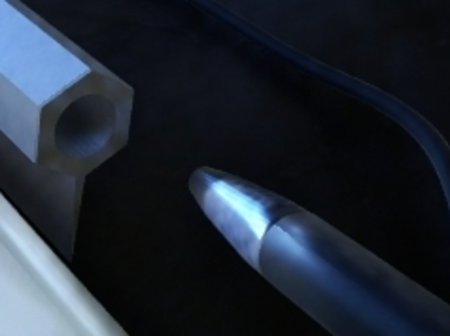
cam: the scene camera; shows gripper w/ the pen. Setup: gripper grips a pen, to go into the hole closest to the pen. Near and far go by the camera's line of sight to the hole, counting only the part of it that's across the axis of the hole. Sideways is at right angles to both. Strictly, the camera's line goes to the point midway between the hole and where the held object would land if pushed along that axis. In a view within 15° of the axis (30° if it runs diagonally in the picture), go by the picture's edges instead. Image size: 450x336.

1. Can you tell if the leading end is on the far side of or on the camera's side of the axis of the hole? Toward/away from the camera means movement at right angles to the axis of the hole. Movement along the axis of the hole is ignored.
Far side
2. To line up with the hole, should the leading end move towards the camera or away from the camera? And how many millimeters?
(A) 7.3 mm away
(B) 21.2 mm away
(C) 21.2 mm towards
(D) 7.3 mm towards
D
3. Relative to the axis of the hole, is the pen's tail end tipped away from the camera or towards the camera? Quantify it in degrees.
Towards, 13°
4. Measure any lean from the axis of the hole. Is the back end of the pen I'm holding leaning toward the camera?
Yes.
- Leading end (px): [202, 181]
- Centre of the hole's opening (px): [85, 126]
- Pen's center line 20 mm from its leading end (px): [284, 242]
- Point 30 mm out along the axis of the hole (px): [217, 241]
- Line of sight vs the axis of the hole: 43°
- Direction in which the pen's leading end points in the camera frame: [-0.39, -0.30, 0.87]
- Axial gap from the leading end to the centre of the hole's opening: 16.0 mm
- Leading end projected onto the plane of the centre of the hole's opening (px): [135, 126]
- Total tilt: 14°
